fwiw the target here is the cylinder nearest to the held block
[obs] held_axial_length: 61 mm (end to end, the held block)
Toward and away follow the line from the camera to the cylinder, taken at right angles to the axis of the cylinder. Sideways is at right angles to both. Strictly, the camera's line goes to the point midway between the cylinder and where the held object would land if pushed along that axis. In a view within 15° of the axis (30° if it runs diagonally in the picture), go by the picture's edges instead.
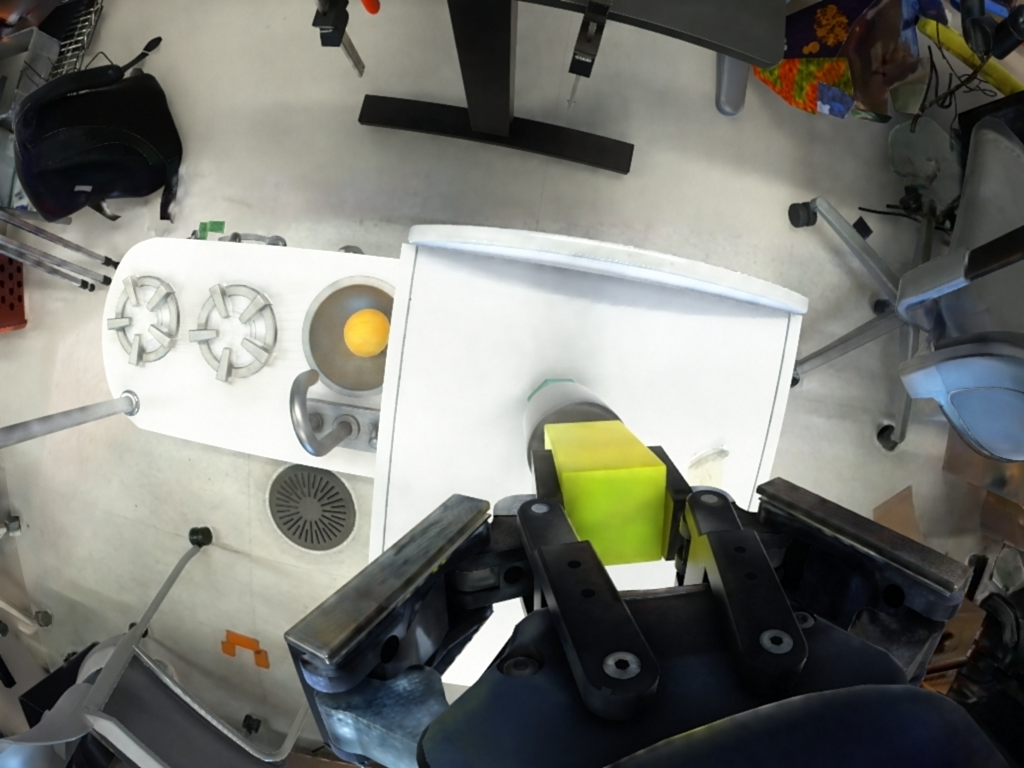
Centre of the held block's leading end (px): (583, 459)
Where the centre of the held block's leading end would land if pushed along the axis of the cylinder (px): (579, 450)
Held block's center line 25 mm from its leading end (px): (593, 479)

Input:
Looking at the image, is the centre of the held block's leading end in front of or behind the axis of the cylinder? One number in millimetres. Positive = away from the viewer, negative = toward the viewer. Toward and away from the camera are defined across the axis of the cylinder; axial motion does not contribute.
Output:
-2

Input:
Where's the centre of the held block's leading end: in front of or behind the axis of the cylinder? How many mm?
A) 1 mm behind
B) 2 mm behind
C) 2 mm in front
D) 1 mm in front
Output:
C
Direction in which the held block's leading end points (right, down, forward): [-0.02, -0.14, 0.99]
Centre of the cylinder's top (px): (580, 454)
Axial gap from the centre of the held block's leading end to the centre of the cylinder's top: 12 mm
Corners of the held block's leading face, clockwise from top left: (544, 423), (620, 419), (620, 492), (546, 497)

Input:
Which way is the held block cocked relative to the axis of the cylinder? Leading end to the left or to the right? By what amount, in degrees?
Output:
0°

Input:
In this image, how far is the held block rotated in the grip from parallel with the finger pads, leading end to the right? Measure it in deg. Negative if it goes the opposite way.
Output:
0

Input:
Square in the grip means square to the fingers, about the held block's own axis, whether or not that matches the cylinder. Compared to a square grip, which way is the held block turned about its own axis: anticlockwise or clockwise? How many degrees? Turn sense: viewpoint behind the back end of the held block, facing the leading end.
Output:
1° anticlockwise
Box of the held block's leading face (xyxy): [544, 419, 620, 497]
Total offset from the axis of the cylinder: 2 mm
